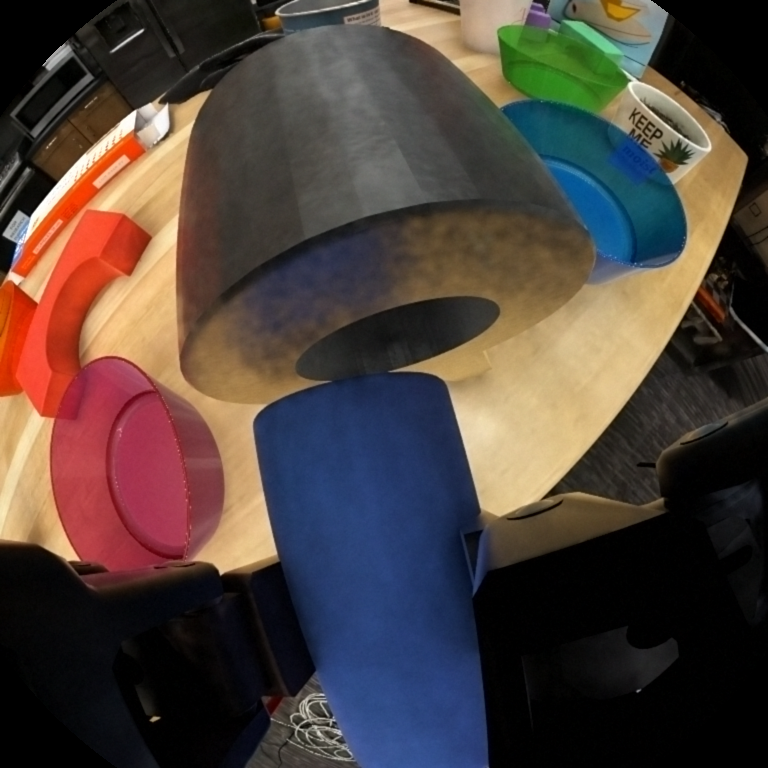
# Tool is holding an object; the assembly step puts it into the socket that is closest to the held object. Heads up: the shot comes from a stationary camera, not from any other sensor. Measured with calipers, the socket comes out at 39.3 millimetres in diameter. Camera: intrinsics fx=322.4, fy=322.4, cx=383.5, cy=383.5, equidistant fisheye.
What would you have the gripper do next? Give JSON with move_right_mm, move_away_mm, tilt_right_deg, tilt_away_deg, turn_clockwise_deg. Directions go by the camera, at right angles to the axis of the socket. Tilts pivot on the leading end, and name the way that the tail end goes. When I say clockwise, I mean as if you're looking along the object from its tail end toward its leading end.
{"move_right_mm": 12.3, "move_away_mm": -3.9, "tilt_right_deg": 2, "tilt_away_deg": 7, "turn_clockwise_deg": 0}
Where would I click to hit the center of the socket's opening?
(400, 346)
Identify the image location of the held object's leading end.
(350, 407)
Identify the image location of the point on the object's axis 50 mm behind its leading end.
(409, 646)
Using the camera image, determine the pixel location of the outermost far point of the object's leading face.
(361, 422)
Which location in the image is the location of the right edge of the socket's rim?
(495, 321)
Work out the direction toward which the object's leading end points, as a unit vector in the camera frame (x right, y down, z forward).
[-0.23, -0.93, 0.28]
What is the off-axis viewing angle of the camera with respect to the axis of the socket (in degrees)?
75°
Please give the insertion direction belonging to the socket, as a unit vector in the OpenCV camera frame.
[-0.27, -0.95, 0.17]
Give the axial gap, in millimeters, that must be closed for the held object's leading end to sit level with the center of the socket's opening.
7.8 mm
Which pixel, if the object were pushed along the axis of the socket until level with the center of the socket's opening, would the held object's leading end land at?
(340, 369)
